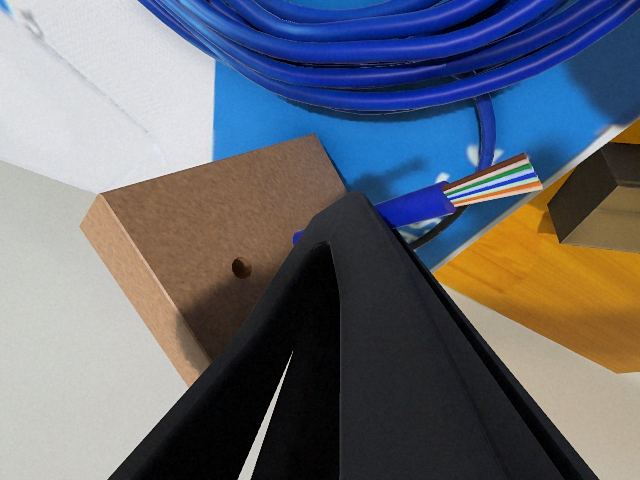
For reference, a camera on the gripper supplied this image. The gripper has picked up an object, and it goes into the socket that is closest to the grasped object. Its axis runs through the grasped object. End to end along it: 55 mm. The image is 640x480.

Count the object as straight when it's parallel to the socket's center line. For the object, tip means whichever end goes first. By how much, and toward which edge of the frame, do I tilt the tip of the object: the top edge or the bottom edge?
5° toward the bottom edge
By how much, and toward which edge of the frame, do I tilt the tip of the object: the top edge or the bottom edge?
5° toward the bottom edge
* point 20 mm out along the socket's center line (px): (276, 251)
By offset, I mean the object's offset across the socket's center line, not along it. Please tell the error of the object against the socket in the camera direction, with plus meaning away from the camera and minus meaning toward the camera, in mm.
-2.0 mm
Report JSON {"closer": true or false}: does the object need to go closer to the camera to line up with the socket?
{"closer": false}
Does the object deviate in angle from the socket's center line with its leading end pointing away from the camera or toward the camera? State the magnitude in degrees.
away, 6°
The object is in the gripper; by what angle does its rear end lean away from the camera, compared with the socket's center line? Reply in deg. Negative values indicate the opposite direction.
-6
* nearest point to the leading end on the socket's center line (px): (305, 238)
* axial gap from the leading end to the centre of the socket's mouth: 33.3 mm
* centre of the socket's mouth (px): (242, 267)
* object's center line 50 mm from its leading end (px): (497, 182)
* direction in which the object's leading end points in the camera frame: [-0.66, 0.19, 0.72]
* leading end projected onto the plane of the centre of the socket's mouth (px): (237, 270)
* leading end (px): (301, 241)
